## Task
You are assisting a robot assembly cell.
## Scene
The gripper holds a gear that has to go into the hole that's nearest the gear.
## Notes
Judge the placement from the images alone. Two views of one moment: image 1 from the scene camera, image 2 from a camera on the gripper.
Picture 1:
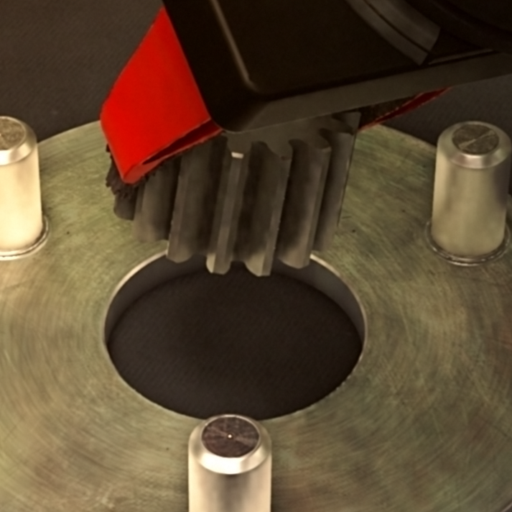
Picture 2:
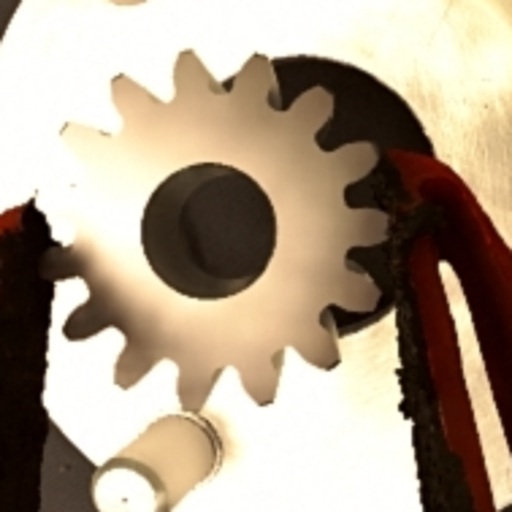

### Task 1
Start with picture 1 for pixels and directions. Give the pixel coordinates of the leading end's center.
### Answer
(224, 213)

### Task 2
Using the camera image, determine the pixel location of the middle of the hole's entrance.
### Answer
(234, 326)

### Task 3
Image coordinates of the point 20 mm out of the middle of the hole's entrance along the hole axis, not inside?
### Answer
(235, 250)

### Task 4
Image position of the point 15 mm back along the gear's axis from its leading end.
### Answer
(236, 144)

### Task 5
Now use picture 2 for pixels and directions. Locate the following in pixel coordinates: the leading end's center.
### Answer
(231, 226)

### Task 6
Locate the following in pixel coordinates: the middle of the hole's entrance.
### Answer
(297, 200)

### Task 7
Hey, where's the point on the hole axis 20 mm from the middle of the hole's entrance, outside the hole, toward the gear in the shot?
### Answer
(268, 212)

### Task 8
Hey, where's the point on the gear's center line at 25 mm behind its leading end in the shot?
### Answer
(208, 231)

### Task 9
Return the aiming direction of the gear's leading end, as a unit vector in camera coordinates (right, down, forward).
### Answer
[0.20, 0.16, 0.97]

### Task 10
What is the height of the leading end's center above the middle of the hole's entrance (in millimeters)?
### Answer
31.1 mm

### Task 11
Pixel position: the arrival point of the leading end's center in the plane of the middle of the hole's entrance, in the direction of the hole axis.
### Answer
(283, 206)

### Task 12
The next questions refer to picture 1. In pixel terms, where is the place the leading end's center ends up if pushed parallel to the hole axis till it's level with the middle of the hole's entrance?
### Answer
(224, 333)

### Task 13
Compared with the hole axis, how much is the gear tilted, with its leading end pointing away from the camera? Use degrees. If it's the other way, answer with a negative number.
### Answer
-10

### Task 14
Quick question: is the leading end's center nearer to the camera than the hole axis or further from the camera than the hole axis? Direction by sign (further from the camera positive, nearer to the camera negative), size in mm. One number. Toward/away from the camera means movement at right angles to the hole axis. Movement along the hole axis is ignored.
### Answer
-2.0

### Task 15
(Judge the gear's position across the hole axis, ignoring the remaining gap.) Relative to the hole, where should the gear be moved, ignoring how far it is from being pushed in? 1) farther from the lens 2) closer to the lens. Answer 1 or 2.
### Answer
1

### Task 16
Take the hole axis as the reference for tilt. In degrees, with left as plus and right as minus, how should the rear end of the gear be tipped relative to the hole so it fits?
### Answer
+8°

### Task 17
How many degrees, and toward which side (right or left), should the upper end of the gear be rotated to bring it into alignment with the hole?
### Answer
8° to the left

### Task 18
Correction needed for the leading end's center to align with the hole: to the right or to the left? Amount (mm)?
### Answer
Right, 2.0 mm

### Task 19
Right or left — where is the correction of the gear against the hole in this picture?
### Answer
Right

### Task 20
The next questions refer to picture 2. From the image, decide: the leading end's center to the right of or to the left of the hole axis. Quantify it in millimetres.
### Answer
Left, 2.6 mm

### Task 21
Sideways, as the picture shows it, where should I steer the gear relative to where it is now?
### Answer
Further right
